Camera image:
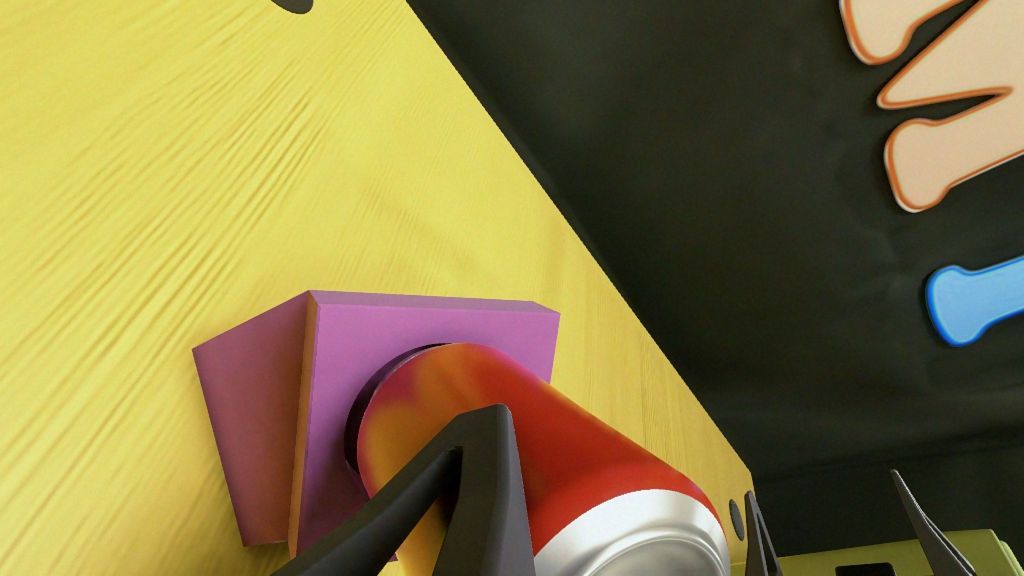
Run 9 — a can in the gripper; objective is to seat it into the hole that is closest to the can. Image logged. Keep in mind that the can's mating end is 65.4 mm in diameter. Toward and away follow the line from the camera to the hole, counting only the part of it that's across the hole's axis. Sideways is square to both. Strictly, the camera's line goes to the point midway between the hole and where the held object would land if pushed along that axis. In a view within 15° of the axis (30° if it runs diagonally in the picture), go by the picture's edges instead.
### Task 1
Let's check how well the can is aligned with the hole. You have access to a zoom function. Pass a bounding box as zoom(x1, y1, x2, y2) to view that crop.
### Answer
zoom(180, 86, 670, 576)
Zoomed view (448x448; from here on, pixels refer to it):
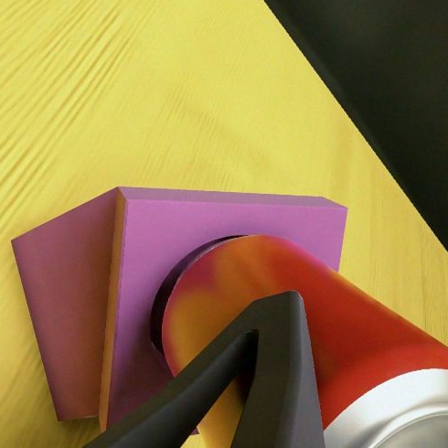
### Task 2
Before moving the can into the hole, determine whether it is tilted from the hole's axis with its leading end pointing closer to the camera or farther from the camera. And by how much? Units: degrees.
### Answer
0°
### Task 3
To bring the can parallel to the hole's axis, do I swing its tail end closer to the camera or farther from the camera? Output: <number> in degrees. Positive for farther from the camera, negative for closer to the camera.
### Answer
0
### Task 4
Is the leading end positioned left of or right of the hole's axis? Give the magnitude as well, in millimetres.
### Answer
Right, 4 mm
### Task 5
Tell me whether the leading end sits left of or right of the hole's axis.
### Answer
Right
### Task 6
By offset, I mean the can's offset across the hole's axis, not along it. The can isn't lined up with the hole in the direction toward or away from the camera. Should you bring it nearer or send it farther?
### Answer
Farther
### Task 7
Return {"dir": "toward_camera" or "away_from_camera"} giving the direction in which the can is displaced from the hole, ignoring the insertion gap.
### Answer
{"dir": "toward_camera"}
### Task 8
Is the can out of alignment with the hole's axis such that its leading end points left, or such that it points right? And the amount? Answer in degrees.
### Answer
0°
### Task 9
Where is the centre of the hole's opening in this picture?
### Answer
[233, 313]
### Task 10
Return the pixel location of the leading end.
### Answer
[236, 300]
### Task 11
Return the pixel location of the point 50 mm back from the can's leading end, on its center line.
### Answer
[287, 362]
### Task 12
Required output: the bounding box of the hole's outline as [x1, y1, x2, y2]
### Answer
[150, 235, 305, 388]
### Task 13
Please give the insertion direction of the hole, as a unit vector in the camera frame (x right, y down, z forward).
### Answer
[-0.45, -0.19, 0.88]
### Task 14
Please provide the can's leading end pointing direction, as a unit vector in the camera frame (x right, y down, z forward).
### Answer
[-0.44, -0.19, 0.88]
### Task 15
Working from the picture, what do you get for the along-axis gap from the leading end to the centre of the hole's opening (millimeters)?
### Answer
2 mm
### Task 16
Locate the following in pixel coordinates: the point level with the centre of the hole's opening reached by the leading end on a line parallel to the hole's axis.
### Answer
[234, 298]
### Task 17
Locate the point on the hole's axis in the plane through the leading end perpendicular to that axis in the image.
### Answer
[235, 315]
